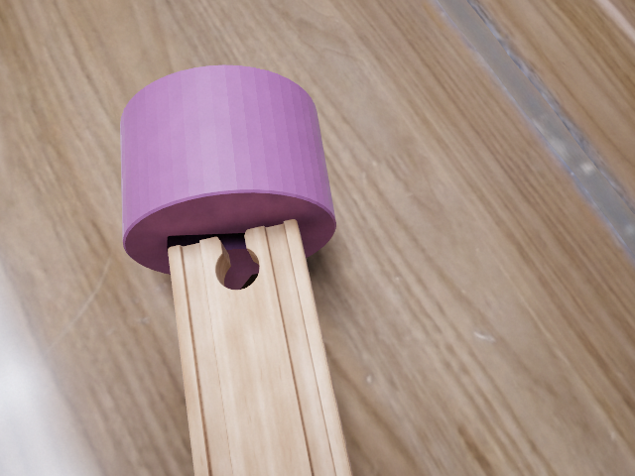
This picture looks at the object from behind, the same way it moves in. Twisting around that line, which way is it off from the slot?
Counterclockwise.
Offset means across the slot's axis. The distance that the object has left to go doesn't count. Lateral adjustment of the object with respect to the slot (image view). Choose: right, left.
Left
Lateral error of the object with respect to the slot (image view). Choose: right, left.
Right
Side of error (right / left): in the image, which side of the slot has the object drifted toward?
Right
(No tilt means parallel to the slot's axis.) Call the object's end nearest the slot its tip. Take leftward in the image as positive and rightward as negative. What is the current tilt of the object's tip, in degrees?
4°
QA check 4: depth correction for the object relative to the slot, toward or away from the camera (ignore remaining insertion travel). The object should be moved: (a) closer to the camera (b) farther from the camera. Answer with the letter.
b
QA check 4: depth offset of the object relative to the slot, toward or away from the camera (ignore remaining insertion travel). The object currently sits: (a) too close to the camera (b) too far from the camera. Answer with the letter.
a
